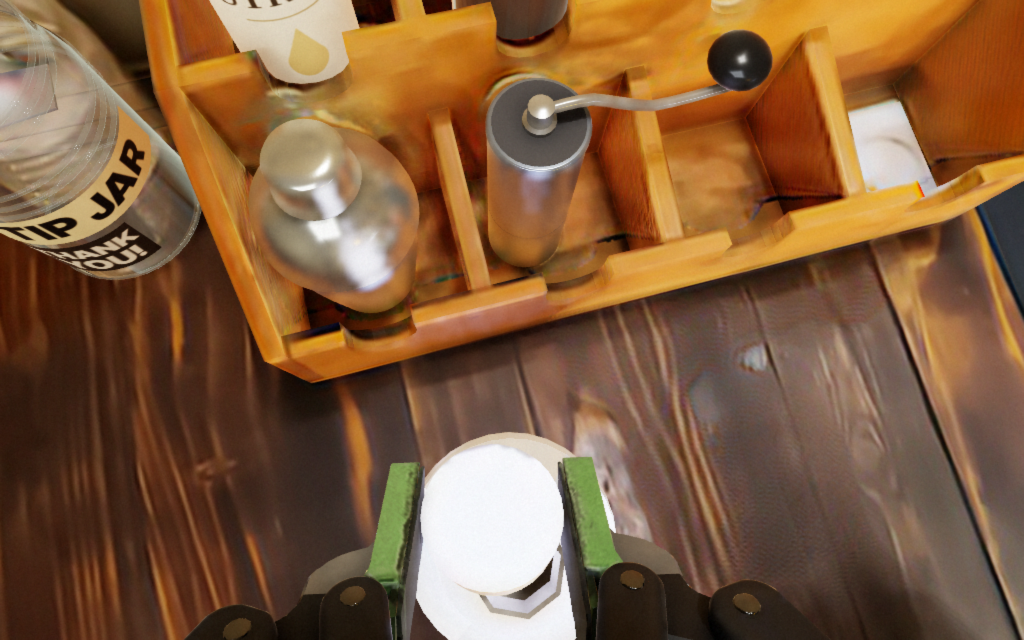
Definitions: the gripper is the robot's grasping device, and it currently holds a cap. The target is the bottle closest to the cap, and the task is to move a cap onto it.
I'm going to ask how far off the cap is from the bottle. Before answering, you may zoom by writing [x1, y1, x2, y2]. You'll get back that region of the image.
[350, 300, 690, 640]
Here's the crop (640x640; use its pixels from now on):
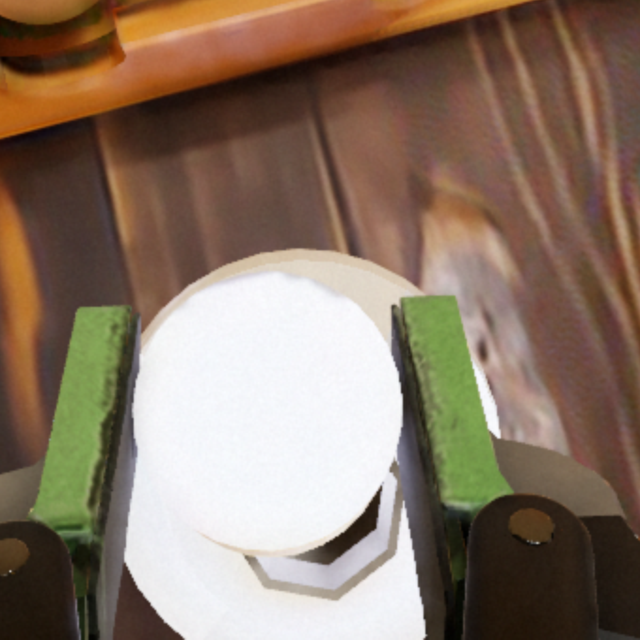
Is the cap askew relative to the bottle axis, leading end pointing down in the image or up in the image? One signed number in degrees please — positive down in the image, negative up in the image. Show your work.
Leading end at (271, 425)
20 mm back along its center line: (267, 401)
If it were straight, that would be at (271, 440)
The difference has a component of 38.5 px up in the image
At about 8.69 px/mm, that's 38.5 / 8.69 = 4.4 mm
Its back end leans asin(4.4 / 20) = 13° that way, so its leading end points down in the image
=> +13
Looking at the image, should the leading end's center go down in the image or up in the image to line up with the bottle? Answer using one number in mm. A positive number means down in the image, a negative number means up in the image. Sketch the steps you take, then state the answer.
Leading end at (271, 425), bottle at (314, 501)
Gap along the axis ≈ 14.3 mm
Pushed straight on, it lands at (270, 416)
Its miss has a component of 84.8 px up in the image
Scale that way ≈ 7.16 px/mm
Offset = 84.8 / 7.16 = 11.8 mm
=> +11.8
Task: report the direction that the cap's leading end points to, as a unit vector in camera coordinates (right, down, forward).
[0.00, 0.45, 0.90]
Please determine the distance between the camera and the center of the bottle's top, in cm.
18.3 cm
